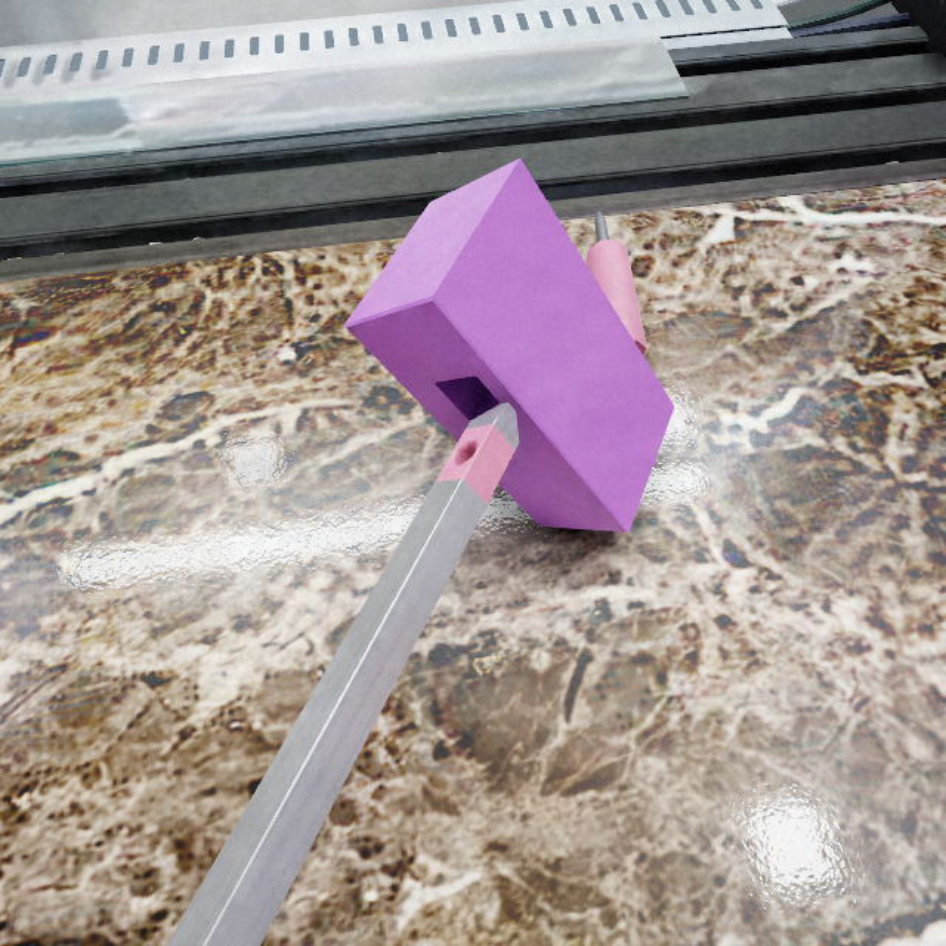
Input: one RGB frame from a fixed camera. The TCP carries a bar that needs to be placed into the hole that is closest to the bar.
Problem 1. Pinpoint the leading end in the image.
(507, 407)
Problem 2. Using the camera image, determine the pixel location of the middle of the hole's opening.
(472, 399)
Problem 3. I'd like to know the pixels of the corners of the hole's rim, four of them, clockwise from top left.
(433, 382), (476, 375), (511, 416), (469, 420)
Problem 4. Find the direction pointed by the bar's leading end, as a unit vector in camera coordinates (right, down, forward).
[0.42, -0.76, 0.50]
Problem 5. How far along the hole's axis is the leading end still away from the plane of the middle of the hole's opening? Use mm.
2.2 mm
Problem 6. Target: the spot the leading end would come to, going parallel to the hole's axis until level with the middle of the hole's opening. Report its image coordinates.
(512, 398)
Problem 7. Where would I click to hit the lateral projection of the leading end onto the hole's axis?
(467, 408)
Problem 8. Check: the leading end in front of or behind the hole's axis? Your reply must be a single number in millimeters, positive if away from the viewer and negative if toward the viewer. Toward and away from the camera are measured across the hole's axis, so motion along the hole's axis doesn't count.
-7.1
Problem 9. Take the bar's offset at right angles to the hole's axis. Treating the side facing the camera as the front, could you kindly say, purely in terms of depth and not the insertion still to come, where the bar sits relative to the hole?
In front of it
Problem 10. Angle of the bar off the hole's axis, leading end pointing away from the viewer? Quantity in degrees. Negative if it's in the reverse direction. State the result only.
5
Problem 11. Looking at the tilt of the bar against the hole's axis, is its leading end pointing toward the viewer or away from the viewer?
Away
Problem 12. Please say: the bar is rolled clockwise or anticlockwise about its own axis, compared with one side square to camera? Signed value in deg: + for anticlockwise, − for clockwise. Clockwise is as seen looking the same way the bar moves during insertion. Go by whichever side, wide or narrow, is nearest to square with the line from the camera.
-35
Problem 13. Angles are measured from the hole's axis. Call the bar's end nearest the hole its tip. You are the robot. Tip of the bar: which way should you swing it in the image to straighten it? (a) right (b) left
b
